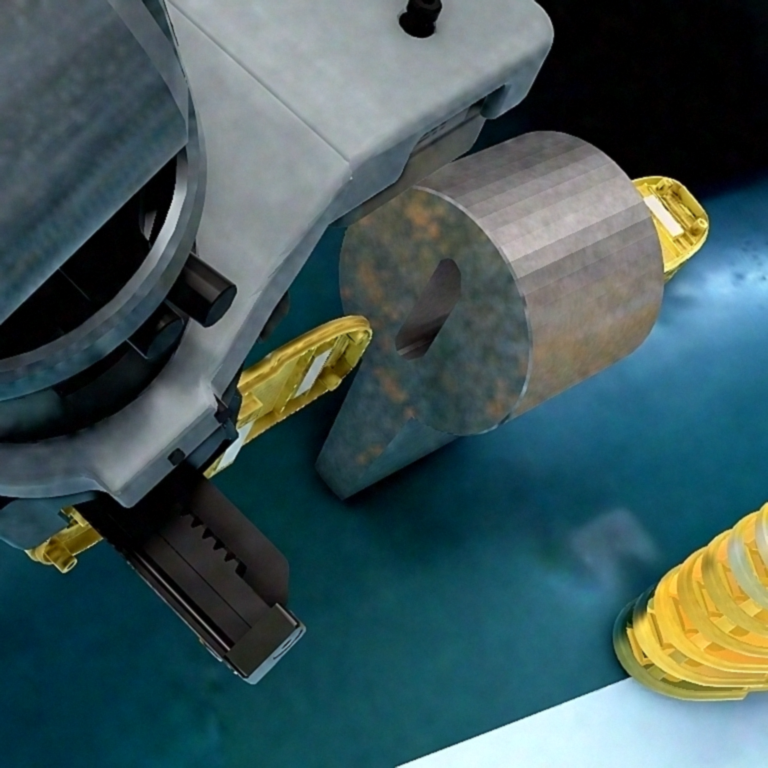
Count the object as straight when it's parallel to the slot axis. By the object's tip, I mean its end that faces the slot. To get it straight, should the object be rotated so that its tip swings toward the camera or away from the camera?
Toward the camera
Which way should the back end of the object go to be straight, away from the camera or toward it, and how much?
Away from the camera, 3 degrees.
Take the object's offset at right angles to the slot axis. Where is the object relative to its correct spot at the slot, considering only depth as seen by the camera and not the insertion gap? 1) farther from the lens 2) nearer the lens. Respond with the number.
1
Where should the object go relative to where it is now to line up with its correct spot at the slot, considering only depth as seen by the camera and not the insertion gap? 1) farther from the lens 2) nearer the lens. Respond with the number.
2
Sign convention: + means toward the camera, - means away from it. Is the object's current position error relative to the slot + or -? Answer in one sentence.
The error is -.
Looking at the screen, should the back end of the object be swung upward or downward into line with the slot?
upward
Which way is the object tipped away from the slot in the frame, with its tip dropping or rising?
rising
